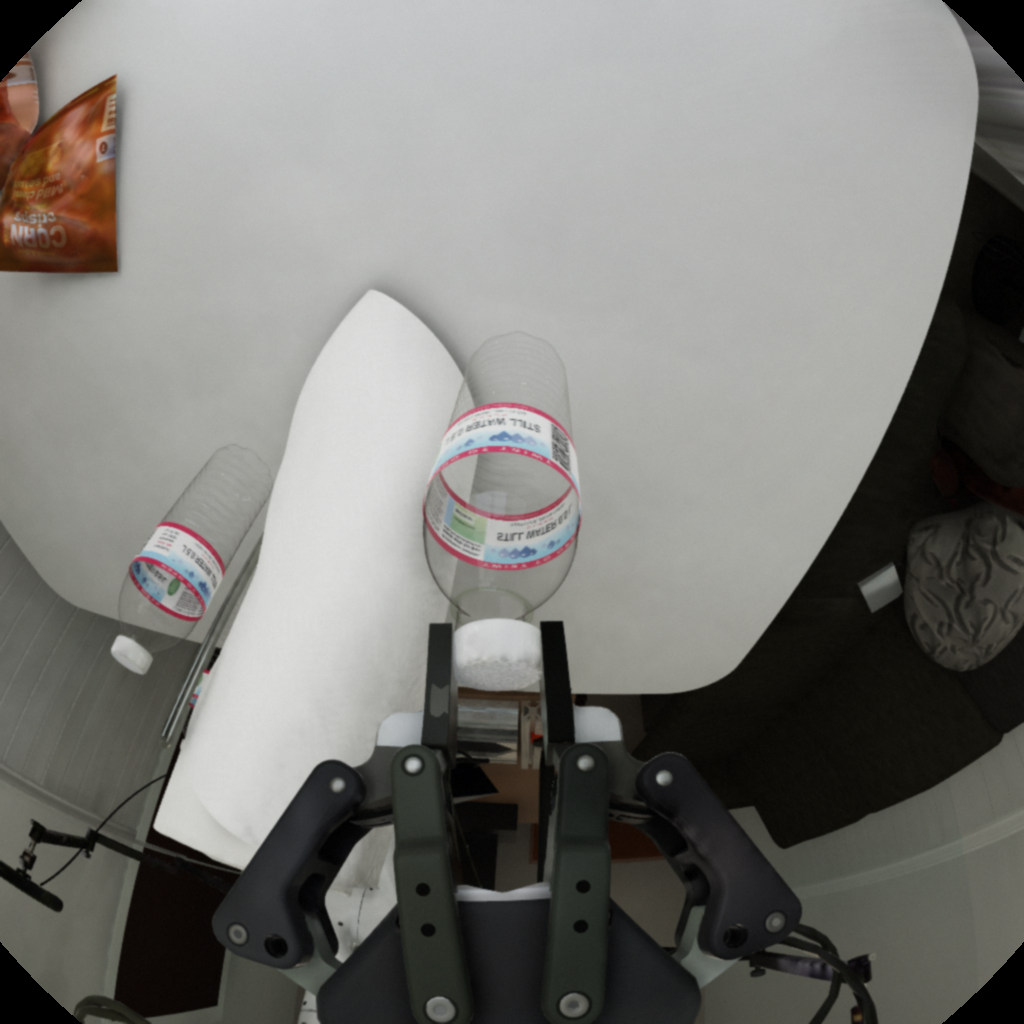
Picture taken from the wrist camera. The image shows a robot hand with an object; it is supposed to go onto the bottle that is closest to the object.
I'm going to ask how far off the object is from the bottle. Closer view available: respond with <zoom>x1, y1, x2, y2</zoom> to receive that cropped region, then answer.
<zoom>430, 550, 600, 720</zoom>
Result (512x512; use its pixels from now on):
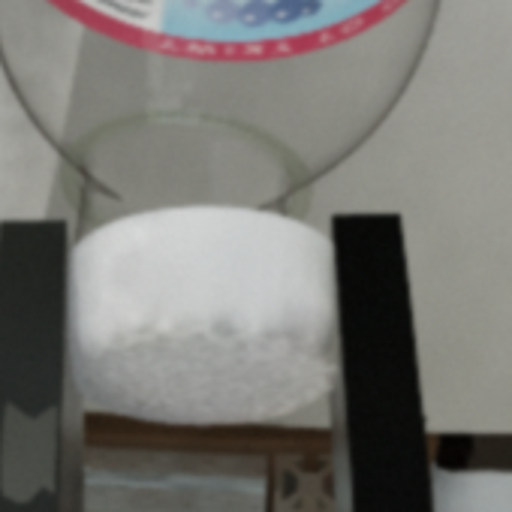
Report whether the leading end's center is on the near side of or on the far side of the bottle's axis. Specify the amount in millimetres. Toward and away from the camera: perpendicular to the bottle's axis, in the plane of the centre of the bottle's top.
7.0 mm to the near side
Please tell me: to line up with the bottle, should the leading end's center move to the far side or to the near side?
Far side
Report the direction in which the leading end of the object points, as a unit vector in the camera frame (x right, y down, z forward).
[-0.03, -0.74, 0.68]
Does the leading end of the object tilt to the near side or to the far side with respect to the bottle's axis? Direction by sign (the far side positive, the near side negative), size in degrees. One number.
-4.9
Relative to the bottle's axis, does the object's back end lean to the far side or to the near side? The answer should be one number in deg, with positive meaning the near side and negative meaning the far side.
-4.9
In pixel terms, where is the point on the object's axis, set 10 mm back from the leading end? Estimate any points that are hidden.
[206, 364]
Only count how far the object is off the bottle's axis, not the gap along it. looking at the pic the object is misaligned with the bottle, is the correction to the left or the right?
to the left
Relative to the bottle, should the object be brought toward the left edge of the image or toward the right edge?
It should be brought toward the left edge.
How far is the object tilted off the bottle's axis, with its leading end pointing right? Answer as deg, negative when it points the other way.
-5.1
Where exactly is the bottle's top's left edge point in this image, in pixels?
[71, 258]
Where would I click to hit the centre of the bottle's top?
[177, 269]
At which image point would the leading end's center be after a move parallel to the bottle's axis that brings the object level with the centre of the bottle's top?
[207, 236]
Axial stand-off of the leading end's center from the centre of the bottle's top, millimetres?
4.4 mm
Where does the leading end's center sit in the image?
[204, 272]
